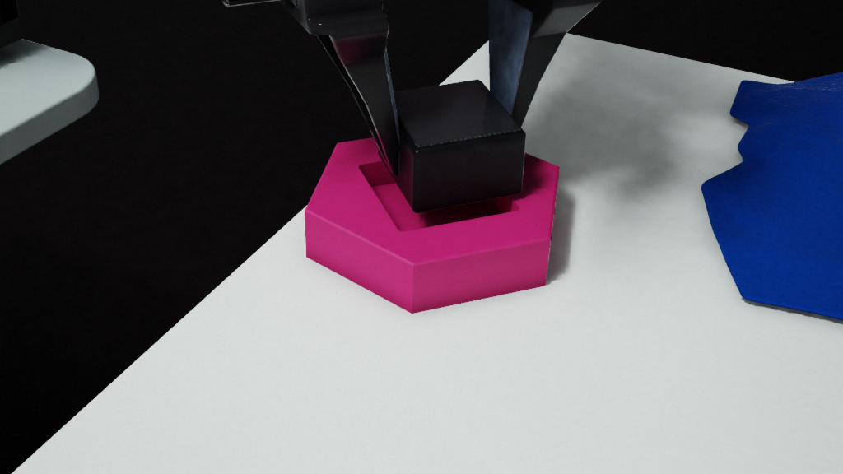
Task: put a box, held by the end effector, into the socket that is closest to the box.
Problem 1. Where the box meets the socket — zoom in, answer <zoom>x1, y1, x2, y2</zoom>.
<zoom>290, 0, 650, 360</zoom>
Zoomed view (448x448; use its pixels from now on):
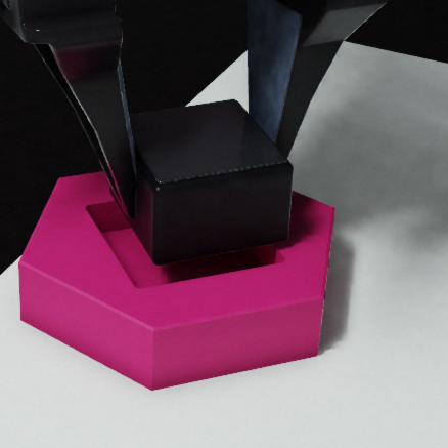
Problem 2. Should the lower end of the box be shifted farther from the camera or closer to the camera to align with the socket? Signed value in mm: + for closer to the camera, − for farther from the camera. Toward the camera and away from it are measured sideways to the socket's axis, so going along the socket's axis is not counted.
7
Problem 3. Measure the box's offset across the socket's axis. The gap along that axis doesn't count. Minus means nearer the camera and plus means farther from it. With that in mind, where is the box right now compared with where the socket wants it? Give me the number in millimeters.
+7 mm
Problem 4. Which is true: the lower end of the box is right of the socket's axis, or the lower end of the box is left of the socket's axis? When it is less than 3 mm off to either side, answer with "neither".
right
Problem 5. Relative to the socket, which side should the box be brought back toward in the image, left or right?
Left
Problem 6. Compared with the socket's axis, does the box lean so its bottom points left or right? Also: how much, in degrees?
1° right
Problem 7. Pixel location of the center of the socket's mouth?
(182, 232)
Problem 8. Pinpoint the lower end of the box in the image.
(196, 217)
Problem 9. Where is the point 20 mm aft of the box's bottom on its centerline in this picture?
(198, 167)
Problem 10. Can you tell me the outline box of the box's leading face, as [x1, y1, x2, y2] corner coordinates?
[108, 172, 289, 268]
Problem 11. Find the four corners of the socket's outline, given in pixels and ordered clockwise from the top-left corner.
(83, 205), (224, 183), (287, 261), (136, 289)
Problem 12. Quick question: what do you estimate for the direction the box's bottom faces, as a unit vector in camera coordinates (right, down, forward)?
[-0.01, 0.82, 0.58]
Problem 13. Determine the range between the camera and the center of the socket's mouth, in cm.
46.5 cm
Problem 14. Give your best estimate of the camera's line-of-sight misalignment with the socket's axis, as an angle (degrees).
59
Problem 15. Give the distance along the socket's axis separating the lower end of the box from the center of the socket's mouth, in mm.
2
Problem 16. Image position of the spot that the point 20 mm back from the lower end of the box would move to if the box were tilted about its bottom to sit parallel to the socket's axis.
(199, 166)
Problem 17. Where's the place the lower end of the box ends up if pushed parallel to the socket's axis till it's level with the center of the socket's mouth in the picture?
(196, 222)
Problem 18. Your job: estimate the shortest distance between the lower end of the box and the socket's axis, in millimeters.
8
